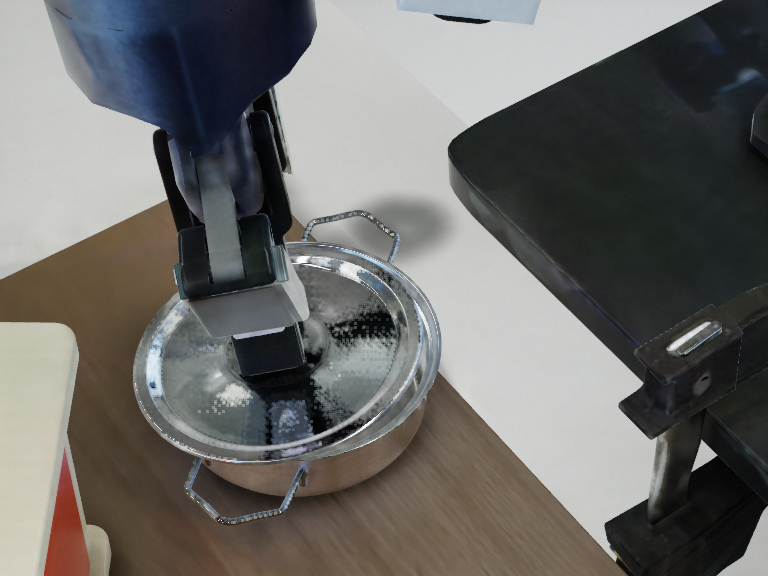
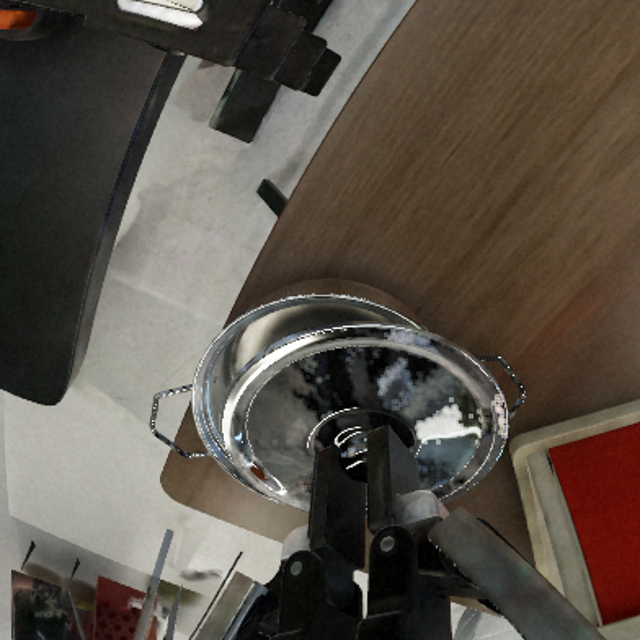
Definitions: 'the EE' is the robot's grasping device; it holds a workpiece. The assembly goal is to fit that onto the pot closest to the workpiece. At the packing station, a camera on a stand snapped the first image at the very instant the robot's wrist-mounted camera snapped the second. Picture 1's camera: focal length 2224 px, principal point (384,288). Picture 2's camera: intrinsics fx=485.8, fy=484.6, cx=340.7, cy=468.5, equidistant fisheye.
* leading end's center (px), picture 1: (278,355)
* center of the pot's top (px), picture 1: (296,345)
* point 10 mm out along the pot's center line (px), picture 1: (294,326)
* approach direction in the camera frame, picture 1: [0.03, 0.68, 0.74]
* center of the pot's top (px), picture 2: (326,421)
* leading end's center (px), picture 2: (363,438)
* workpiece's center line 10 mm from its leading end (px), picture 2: (364,461)
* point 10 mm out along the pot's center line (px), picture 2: (324,439)
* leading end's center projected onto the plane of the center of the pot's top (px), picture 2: (364,420)
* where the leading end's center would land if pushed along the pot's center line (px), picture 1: (280,374)

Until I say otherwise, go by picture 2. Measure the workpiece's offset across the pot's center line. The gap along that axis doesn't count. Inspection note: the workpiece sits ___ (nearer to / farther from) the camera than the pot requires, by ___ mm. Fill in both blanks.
Nearer to, 2 mm

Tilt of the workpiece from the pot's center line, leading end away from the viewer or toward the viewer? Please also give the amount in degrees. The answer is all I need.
toward, 8 deg

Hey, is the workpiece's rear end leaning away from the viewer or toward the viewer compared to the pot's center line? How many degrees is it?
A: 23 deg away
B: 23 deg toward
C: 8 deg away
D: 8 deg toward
C

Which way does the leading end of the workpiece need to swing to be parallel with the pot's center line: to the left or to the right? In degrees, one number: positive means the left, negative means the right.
-1

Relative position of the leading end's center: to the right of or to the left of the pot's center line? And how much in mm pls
right, 14 mm

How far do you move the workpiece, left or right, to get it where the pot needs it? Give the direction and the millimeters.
14 mm left

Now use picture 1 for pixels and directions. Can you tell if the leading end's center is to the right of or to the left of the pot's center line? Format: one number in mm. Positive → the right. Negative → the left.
-6

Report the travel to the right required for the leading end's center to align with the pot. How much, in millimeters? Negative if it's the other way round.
6

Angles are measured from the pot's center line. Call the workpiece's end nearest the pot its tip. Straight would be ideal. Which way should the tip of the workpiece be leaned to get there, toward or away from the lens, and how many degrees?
Away from the lens, 3°

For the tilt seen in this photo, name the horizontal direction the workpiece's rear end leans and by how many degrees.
Left, 7°

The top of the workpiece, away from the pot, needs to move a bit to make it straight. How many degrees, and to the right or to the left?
7° to the right
